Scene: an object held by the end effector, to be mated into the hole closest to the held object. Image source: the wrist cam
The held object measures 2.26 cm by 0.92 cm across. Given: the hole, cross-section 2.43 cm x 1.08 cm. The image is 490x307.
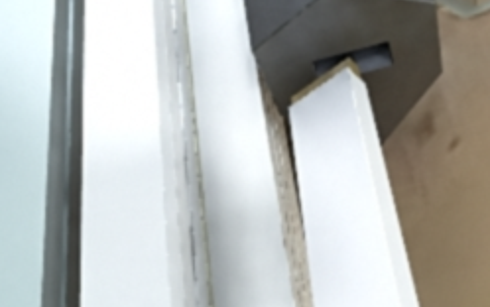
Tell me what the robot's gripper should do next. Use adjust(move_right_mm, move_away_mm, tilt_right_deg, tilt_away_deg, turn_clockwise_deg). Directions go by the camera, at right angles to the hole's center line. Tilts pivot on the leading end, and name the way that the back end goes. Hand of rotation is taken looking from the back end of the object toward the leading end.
adjust(9.9, -1.3, 1, 9, 26)
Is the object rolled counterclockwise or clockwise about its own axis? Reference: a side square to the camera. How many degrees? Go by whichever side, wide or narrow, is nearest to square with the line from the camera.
31° counterclockwise
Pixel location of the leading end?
(324, 81)
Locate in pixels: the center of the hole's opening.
(352, 63)
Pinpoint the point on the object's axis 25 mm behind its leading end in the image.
(334, 138)
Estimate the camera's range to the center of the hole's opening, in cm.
21.9 cm
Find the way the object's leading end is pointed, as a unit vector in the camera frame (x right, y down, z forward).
[-0.15, -0.74, 0.65]
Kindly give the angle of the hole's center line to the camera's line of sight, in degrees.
48
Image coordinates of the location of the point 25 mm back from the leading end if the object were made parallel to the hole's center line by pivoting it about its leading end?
(338, 147)
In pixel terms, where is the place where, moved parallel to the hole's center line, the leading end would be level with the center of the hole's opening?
(322, 73)
